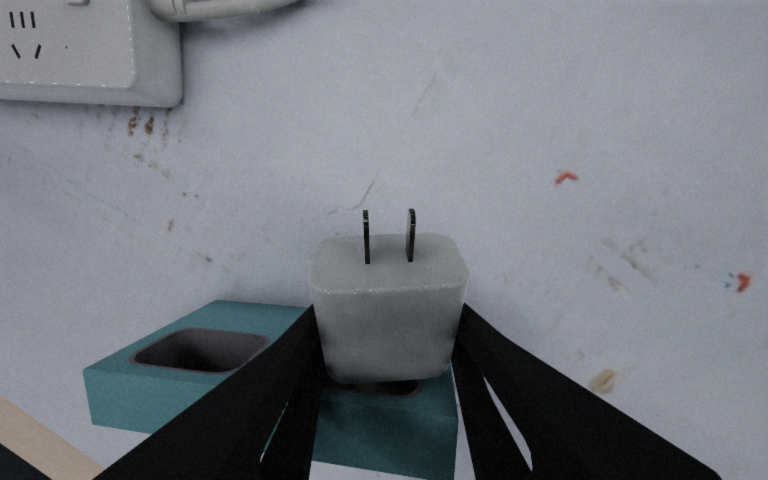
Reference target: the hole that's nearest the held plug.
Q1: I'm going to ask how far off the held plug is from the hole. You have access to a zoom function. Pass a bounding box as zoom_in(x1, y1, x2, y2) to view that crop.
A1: zoom_in(240, 140, 580, 480)
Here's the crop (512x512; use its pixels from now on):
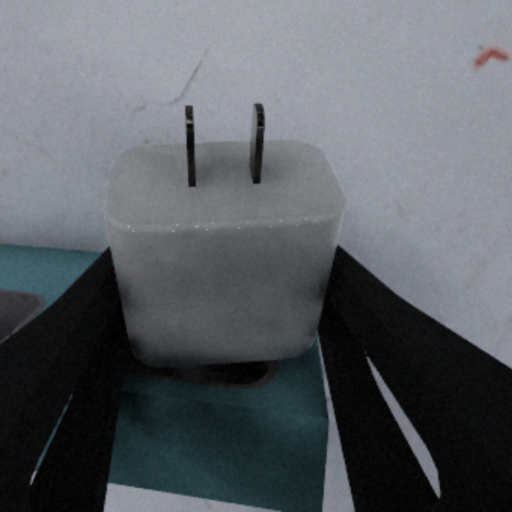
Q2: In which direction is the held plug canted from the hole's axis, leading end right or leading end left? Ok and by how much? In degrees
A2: right, 2 deg
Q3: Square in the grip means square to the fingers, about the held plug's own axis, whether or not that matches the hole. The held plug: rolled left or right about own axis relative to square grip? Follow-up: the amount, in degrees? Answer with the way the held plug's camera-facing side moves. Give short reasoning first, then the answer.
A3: Across its leading end, its midline runs from x=134, y=322 to x=306, y=312
Square in the fingers, that would run from x=134, y=319 to x=307, y=315
So it's rolled about 3° right
Answer: right, 3 deg
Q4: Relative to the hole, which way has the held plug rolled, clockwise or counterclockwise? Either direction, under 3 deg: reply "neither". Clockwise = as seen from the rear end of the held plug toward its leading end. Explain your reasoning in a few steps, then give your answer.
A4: Across its leading end, its midline runs from x=134, y=322 to x=306, y=312
Matched to the hole, that would run from x=138, y=305 to x=309, y=329
So it's rolled about 13° counterclockwise
Answer: counterclockwise
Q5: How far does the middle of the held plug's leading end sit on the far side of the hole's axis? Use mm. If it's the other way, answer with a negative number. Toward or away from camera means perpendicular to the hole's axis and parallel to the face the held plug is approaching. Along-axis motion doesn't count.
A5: -0.8
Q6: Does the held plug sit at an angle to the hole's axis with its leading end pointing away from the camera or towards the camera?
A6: away
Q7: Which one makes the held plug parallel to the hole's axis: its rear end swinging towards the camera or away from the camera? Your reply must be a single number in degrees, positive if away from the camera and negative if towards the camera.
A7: +24
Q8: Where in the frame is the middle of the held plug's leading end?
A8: x=221, y=317
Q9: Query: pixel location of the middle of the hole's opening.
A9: x=179, y=339
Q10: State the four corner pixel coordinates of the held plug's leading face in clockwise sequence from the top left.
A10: x=138, y=281, x=295, y=272, x=319, y=360, x=129, y=373
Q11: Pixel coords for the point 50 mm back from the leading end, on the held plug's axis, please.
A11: x=223, y=170
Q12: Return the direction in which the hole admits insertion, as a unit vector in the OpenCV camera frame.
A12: [-0.02, 0.98, 0.18]
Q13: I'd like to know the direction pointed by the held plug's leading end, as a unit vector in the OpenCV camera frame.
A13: [0.00, 0.82, 0.57]
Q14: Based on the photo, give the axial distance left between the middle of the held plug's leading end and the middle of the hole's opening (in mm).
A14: 7.1 mm
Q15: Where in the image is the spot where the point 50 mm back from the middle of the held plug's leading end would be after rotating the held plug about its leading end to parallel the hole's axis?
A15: x=226, y=134
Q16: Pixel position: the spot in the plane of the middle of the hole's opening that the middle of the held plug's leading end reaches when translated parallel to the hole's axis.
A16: x=220, y=341
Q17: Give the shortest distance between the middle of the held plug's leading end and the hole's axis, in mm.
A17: 11.3 mm
